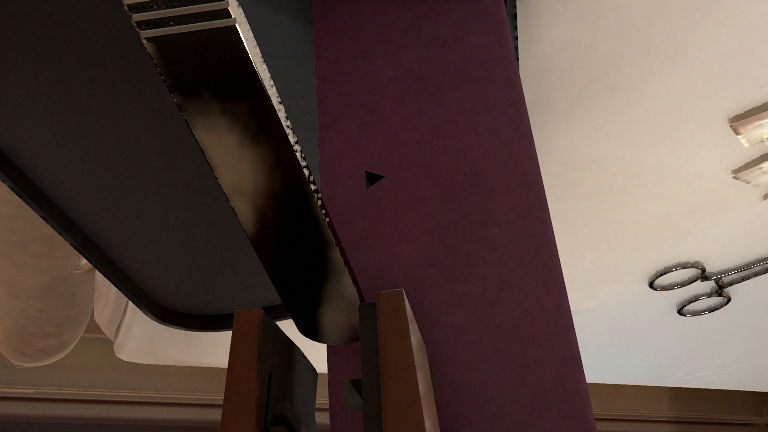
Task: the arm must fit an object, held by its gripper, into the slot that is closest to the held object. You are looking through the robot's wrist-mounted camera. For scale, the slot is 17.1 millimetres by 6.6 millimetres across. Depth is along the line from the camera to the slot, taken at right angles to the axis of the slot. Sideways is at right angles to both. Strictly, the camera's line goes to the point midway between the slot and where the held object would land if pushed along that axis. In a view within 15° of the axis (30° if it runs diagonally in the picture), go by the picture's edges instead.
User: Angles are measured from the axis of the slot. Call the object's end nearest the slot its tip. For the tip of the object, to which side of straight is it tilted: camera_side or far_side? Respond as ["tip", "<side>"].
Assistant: ["tip", "camera_side"]

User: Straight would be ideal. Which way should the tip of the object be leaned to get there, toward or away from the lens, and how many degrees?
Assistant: Away from the lens, 5°

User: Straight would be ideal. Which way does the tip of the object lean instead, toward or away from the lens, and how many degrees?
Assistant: Toward the lens, 5°

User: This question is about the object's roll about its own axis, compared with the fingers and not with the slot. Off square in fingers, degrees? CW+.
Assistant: +3°

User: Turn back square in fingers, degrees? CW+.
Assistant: -3°

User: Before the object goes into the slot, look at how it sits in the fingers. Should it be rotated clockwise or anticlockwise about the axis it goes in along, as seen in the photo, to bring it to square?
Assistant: It should be rotated anticlockwise.

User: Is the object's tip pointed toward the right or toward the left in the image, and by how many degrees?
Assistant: Toward the left, 3°

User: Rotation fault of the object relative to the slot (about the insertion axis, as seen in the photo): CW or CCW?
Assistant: CW

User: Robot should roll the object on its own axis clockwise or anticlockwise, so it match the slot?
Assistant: anticlockwise

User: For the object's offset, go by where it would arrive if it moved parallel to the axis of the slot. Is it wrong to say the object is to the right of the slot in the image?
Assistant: Yes
